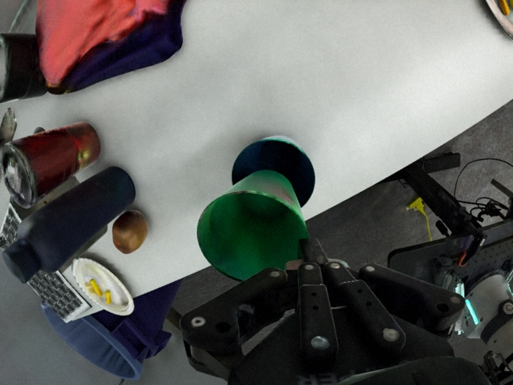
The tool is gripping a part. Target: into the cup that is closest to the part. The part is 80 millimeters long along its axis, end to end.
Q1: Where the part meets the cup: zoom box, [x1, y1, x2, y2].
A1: [200, 80, 400, 280]
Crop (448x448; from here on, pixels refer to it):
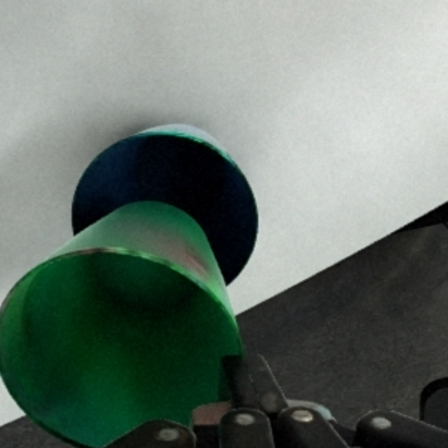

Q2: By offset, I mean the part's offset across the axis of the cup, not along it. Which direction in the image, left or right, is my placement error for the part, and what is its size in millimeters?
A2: Left, 2 mm

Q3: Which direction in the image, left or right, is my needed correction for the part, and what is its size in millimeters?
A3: Right, 2 mm

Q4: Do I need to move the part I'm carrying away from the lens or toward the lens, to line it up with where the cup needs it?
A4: I need to move it toward the lens.

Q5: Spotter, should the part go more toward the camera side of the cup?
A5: Yes

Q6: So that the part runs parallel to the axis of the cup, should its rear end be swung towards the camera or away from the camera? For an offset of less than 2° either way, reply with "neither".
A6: neither

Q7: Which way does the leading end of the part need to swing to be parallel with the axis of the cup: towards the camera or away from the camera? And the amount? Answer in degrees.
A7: towards, 1°

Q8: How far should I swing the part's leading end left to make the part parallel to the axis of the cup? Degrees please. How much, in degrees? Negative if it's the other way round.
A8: 0

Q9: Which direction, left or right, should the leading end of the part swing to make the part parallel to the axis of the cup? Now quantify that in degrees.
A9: 0°
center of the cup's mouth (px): (163, 224)
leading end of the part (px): (150, 258)
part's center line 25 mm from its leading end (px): (142, 285)
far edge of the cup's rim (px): (142, 301)
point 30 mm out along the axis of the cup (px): (155, 255)
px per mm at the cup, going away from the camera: 2.2
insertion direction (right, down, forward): [0.16, -0.42, 0.89]
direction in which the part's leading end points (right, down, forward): [0.16, -0.41, 0.90]
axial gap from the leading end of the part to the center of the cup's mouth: 1 mm
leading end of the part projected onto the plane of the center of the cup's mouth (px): (150, 257)
